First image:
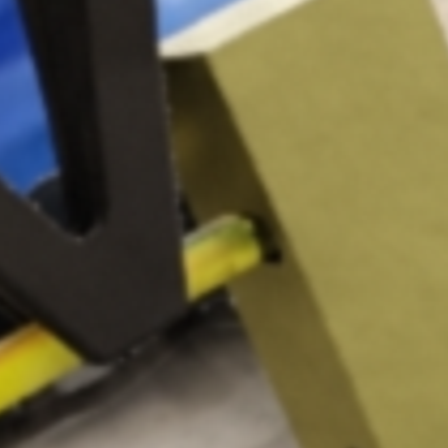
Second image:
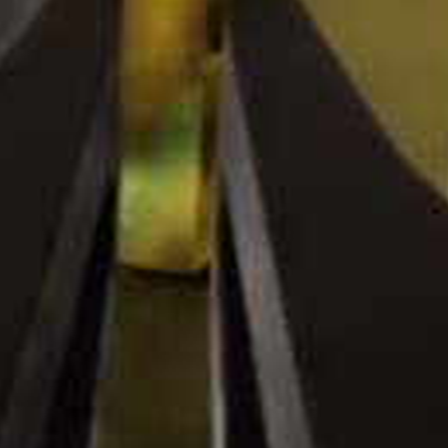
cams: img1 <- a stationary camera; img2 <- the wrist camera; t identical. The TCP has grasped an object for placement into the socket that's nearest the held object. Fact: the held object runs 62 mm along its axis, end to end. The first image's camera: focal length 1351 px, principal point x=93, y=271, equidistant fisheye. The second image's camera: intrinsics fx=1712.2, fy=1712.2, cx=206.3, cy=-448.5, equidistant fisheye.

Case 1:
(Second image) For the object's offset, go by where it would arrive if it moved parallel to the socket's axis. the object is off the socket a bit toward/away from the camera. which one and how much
toward, 1.6 mm
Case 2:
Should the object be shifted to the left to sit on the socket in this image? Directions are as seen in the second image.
No
